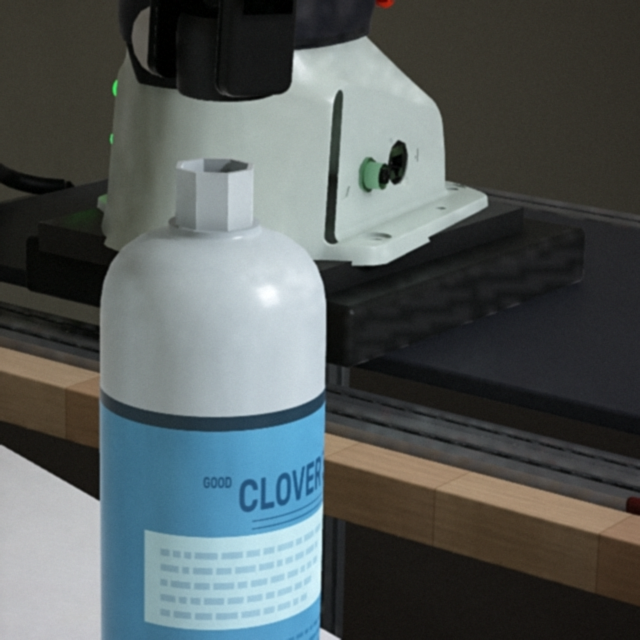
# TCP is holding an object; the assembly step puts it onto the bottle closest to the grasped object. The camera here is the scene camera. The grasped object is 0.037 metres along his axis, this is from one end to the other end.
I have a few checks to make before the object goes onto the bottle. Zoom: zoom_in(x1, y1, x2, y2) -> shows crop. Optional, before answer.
zoom_in(130, 30, 320, 220)
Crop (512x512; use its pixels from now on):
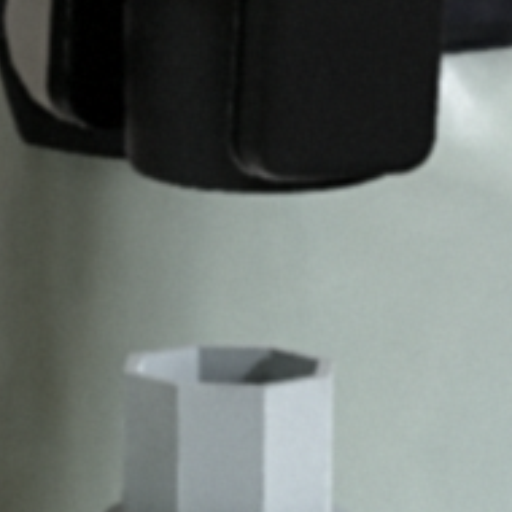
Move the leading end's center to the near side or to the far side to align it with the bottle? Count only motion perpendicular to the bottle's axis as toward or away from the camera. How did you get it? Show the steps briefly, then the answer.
Leading end at (263, 168), bottle at (228, 365)
Gap along the axis ≈ 21.1 mm
Pushed straight on, it lands at (260, 373)
Its miss has a component of 7.4 px to the near side
Scale that way ≈ 2.05 px/mm
Offset = 7.4 / 2.05 = 3.6 mm
Answer: far side
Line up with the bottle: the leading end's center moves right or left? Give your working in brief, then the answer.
Leading end at (263, 168), bottle at (228, 365)
Gap along the axis ≈ 21.1 mm
Pushed straight on, it lands at (260, 373)
Its miss has a component of 32.2 px right
Scale that way ≈ 9.78 px/mm
Offset = 32.2 / 9.78 = 3.3 mm
Answer: left
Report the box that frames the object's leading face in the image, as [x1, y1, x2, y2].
[126, 140, 399, 197]
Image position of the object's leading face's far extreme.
(263, 140)
